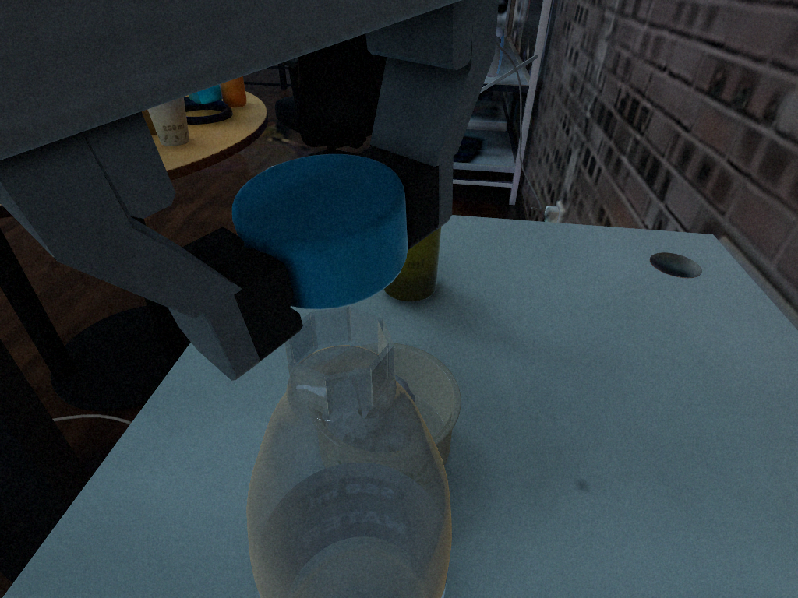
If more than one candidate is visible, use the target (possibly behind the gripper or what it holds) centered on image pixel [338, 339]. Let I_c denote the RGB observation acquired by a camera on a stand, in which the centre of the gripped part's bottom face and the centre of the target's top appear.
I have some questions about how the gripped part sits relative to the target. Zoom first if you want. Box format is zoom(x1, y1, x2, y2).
zoom(190, 150, 500, 460)
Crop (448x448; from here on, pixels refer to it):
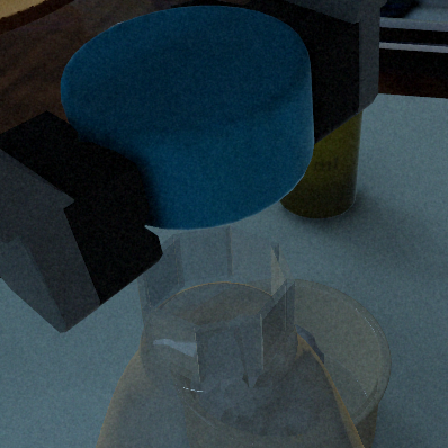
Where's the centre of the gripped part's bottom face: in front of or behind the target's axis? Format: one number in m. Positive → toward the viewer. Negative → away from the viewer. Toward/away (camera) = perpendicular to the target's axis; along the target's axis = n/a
+0.0003
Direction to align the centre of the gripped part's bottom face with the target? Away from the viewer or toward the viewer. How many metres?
away, 0.0003 m
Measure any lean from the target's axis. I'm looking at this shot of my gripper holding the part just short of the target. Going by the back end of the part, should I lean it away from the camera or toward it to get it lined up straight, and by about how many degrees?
Away from the camera, 7°
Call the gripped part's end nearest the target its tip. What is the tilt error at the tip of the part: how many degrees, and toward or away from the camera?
7° away from the camera
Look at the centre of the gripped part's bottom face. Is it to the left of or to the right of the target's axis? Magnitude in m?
left, 0.0003 m
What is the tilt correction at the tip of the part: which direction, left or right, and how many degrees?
Left, 5°
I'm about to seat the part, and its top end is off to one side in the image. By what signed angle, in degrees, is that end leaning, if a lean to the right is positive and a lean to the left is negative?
-5°
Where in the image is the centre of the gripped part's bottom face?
(203, 154)
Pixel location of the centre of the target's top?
(214, 273)
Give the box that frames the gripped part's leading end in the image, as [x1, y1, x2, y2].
[90, 92, 314, 234]
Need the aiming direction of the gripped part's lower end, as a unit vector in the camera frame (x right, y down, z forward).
[0.05, 0.72, 0.69]
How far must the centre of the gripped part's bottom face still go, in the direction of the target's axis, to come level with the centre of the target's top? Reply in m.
0.0222 m
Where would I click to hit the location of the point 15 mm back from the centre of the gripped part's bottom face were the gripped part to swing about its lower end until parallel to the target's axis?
(195, 52)
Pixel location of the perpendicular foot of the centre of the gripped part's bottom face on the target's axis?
(205, 153)
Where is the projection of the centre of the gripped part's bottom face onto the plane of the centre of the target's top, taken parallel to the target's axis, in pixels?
(212, 275)
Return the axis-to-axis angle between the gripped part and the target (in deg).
8 degrees
